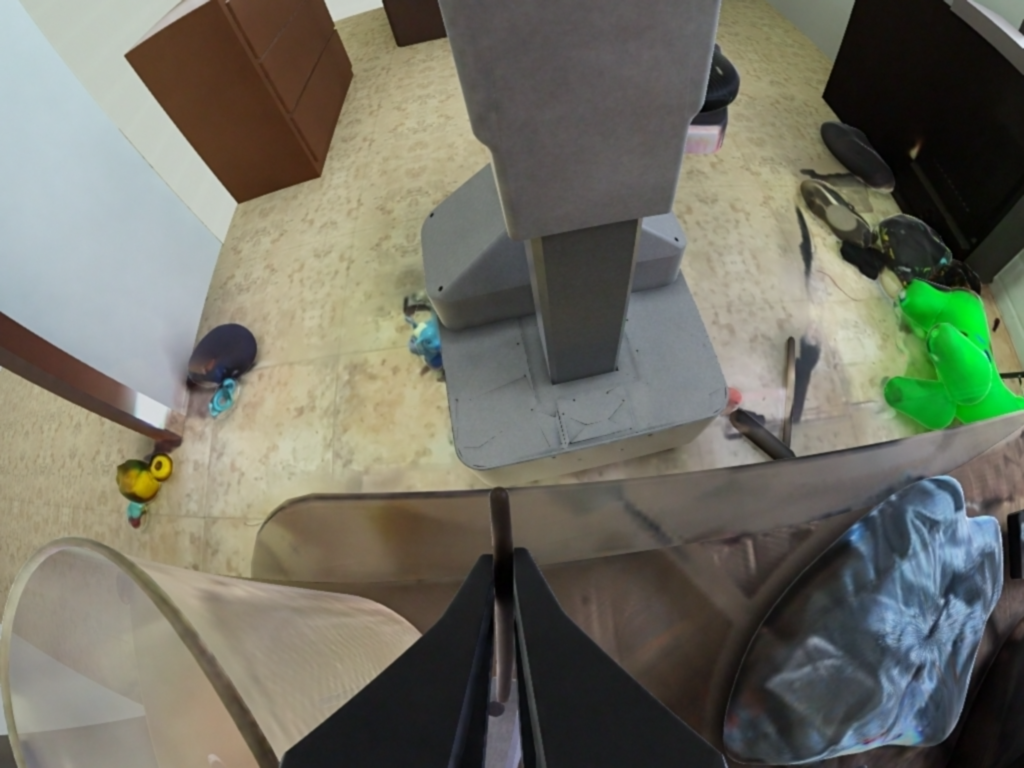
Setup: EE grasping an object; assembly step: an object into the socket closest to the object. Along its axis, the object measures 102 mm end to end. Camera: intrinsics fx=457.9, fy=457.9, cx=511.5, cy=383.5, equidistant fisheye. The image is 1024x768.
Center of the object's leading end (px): (503, 699)
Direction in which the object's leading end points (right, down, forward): [0.00, 0.91, 0.42]
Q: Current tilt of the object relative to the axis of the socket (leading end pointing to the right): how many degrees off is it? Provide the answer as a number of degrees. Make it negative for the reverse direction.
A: -3
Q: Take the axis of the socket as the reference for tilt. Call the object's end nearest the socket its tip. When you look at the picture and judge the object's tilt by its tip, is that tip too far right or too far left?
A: The tip is too far left.
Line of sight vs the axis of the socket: 26 degrees
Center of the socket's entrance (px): (494, 708)
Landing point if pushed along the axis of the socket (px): (503, 701)
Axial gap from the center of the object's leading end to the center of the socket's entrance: 1.4 mm
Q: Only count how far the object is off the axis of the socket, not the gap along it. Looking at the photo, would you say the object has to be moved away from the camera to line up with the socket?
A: No
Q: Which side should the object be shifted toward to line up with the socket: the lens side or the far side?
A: the lens side
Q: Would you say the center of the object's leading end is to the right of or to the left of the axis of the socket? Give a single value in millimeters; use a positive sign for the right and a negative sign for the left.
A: 3.6
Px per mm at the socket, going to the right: 2.8
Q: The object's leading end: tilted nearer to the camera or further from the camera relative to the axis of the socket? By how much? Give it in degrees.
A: 2 degrees further
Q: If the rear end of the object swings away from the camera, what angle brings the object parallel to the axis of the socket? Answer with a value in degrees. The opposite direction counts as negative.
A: 2
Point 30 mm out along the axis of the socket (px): (487, 670)
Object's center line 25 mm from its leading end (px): (502, 668)
